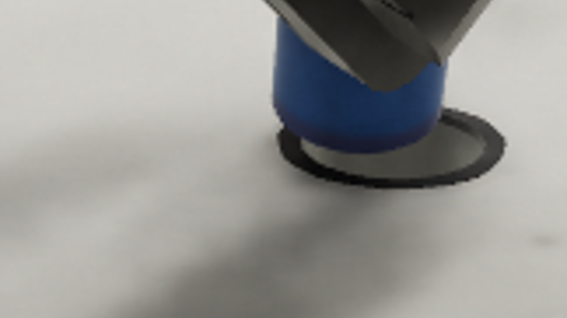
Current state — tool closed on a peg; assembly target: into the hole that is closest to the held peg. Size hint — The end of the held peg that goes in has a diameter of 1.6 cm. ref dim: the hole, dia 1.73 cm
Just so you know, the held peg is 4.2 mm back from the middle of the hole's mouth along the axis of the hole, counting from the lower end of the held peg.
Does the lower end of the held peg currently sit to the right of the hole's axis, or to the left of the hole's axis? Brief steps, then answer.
Lower end at (356, 103), hole at (393, 141)
Gap along the axis ≈ 4.2 mm
Pushed straight in, it lands at (355, 145)
Its miss has a component of 38.3 px to the left
Scale that way ≈ 10.55 px/mm
Offset = 38.3 / 10.55 = 3.6 mm
Answer: Left

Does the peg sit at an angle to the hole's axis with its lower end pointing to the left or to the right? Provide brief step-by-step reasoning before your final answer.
Lower end at (356, 103)
10 mm back along its center line: (366, 14)
If it were straight, that would be at (359, 1)
The difference has a component of 7.2 px to the right
At about 10.98 px/mm, that's 7.2 / 10.98 = 0.7 mm
Its rear end leans asin(0.7 / 10) = 4° that way, so its lower end points to the left
Answer: Left

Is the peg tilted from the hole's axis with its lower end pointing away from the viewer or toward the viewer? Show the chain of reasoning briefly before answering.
If it were straight, the peg would be seen about 69° from end-on
It's seen about 54° from end-on
Its rear end leans 69 - 54 = 15° toward the viewer, so its lower end points away from the viewer
Answer: Away

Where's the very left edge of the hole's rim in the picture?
(301, 139)

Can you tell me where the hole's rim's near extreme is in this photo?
(394, 179)

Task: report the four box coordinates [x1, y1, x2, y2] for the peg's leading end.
[271, 55, 441, 157]

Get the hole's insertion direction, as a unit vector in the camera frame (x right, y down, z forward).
[-0.05, 0.98, 0.22]

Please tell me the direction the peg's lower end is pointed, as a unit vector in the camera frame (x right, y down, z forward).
[-0.13, 0.88, 0.46]

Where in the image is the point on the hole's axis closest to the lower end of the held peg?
(395, 99)
